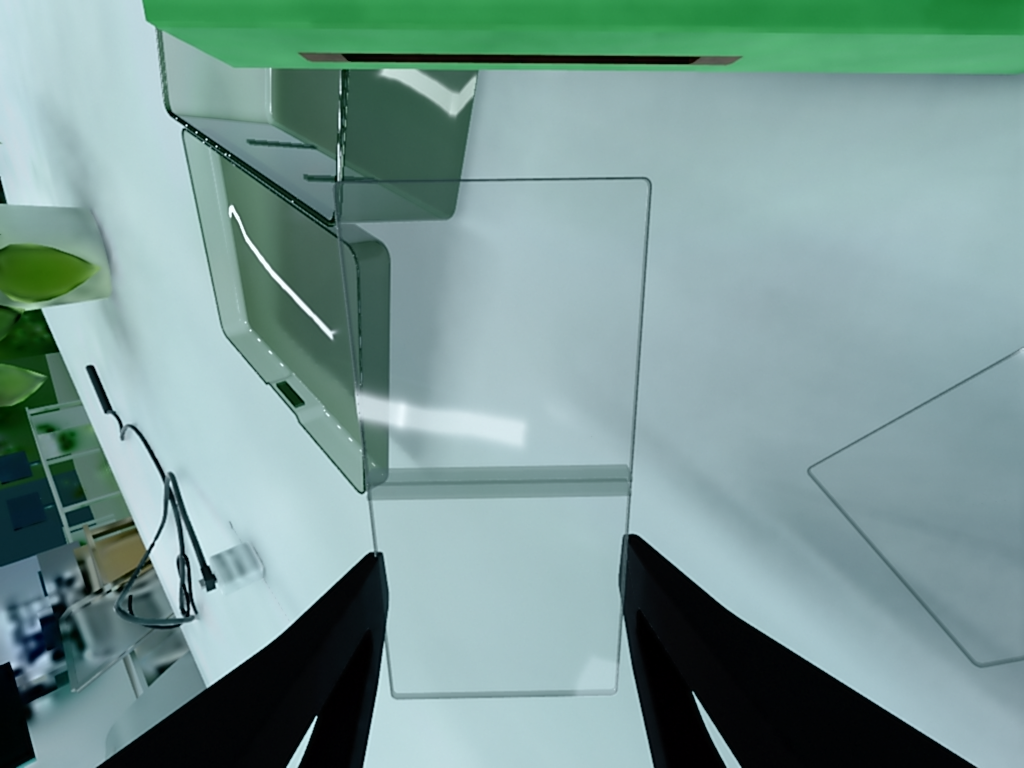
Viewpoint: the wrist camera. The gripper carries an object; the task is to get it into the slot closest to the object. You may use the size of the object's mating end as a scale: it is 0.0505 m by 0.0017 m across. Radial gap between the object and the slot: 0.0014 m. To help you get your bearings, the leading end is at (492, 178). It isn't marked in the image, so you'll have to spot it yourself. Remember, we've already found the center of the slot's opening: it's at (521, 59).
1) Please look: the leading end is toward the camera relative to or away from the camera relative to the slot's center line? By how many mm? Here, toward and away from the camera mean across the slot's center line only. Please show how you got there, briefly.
Leading end at (492, 178), slot at (521, 59)
Gap along the axis ≈ 17.0 mm
Pushed straight in, it lands at (491, 54)
Its miss has a component of 4.1 px toward the camera
Scale that way ≈ 1.8 px/mm
Offset = 4.1 / 1.8 = 2.3 mm
So: toward, 2.3 mm

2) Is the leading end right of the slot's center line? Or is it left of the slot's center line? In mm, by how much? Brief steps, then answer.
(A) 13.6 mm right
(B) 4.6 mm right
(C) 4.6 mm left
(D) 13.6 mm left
Leading end at (492, 178), slot at (521, 59)
Gap along the axis ≈ 17.0 mm
Pushed straight in, it lands at (491, 54)
Its miss has a component of 30.6 px left
Scale that way ≈ 6.69 px/mm
Offset = 30.6 / 6.69 = 4.6 mm
So: C

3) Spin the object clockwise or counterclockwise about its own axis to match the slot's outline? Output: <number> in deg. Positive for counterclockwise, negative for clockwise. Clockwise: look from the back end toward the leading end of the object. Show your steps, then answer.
Across its leading end, its midline runs from (332, 181) to (651, 176)
Matched to the slot, that would run from (331, 180) to (651, 176)
So it's rolled about 1° counterclockwise
So: -1

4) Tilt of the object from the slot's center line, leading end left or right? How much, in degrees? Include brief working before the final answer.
Leading end at (492, 178)
50 mm back along its center line: (499, 463)
If it were straight, that would be at (494, 463)
The difference has a component of 4.1 px right
At about 5.3 px/mm, that's 4.1 / 5.3 = 0.8 mm
Its back end leans asin(0.8 / 50) = 1° that way, so its leading end points left
So: left, 1°

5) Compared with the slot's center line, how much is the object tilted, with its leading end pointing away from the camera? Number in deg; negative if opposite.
0
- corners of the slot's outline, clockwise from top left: (341, 53), (701, 56), (691, 64), (350, 61)
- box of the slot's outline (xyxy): [341, 53, 701, 64]
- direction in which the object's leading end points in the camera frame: [-0.01, -0.95, -0.32]
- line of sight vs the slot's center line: 77°
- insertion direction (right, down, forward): [0.00, -0.95, -0.32]
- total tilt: 1°
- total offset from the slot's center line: 5.1 mm
